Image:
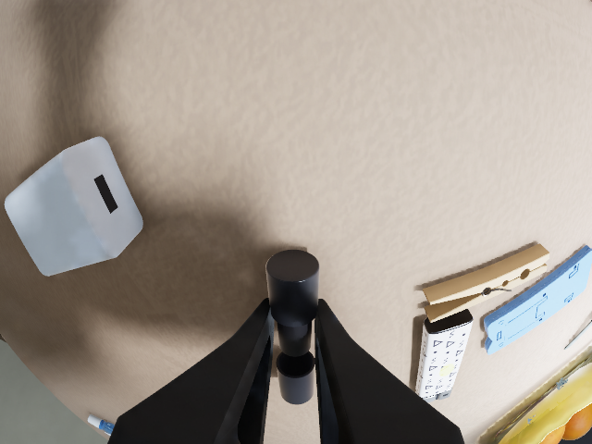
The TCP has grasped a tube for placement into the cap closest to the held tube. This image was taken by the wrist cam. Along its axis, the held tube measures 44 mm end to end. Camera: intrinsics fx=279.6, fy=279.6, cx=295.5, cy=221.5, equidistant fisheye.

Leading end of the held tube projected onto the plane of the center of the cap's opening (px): [295, 359]
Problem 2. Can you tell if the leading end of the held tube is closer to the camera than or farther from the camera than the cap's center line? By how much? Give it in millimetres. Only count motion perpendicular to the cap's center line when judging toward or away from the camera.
Farther, 2 mm
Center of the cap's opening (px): [295, 361]
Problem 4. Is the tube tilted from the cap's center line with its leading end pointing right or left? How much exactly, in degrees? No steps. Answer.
Left, 1°
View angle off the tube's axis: 36°
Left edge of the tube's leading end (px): [279, 344]
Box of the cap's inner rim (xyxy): [278, 348, 312, 376]
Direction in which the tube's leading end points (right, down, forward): [0.02, 0.87, 0.48]
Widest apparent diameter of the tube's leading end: 32 px
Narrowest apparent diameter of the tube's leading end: 25 px
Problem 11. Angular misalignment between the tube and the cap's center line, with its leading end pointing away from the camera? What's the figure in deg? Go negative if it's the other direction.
+1
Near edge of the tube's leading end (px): [295, 356]
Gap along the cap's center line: 12 mm
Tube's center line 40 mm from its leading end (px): [292, 272]
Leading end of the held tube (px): [295, 343]
